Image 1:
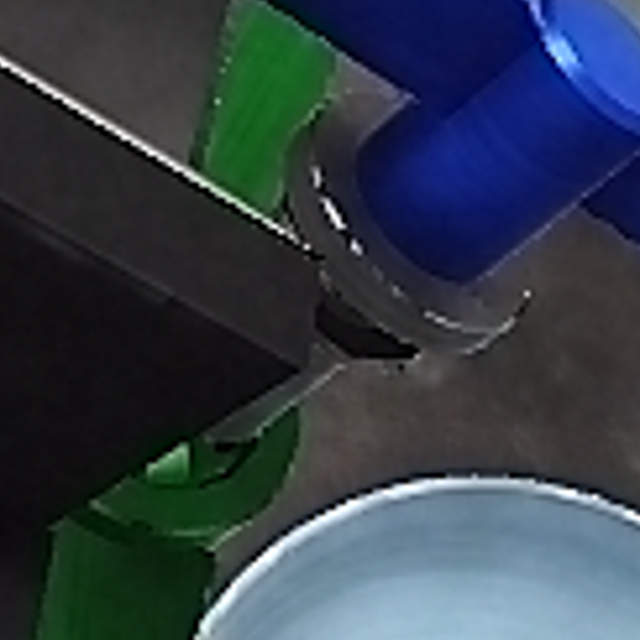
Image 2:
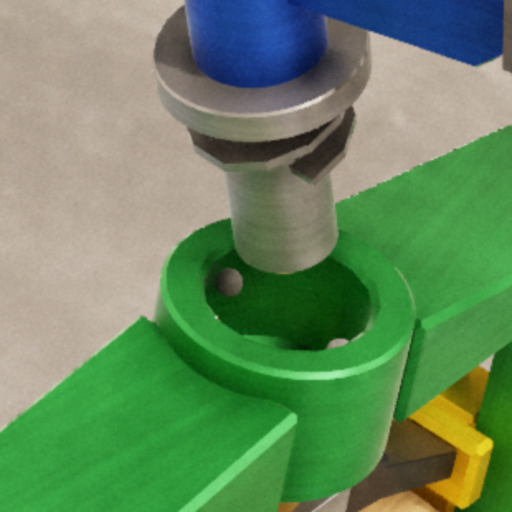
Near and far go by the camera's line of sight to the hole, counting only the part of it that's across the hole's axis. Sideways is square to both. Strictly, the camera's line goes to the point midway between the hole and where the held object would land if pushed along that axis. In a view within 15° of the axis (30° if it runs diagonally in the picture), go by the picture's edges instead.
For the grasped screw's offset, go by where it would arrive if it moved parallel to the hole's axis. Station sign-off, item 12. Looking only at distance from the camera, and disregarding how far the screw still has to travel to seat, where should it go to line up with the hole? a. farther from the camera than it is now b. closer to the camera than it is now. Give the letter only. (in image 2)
b
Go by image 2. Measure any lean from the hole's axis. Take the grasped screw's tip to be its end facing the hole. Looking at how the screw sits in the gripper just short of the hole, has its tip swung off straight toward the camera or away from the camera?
Its tip has swung 7° away from the camera.
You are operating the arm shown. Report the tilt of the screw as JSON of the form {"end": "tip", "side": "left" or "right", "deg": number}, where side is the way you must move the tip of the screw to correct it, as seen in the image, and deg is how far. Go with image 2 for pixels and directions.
{"end": "tip", "side": "left", "deg": 14}
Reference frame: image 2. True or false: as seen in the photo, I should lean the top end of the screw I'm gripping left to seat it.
False
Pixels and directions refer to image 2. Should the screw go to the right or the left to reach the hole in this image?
The right
